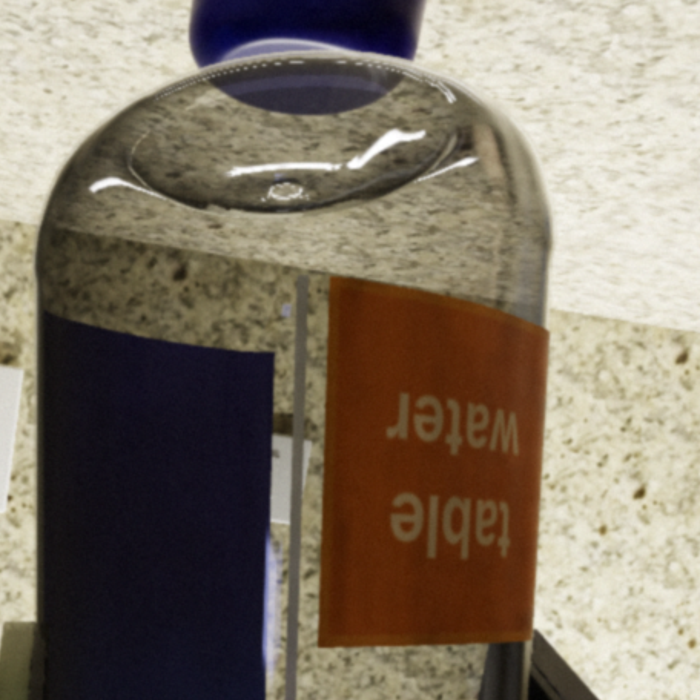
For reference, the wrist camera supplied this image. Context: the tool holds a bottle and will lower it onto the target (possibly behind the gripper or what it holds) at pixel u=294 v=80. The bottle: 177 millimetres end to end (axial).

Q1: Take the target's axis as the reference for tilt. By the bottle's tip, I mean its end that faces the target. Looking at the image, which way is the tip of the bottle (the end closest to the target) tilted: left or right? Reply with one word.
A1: left
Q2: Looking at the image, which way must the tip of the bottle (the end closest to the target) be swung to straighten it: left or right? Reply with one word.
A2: right
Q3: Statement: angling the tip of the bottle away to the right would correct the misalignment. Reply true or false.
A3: true
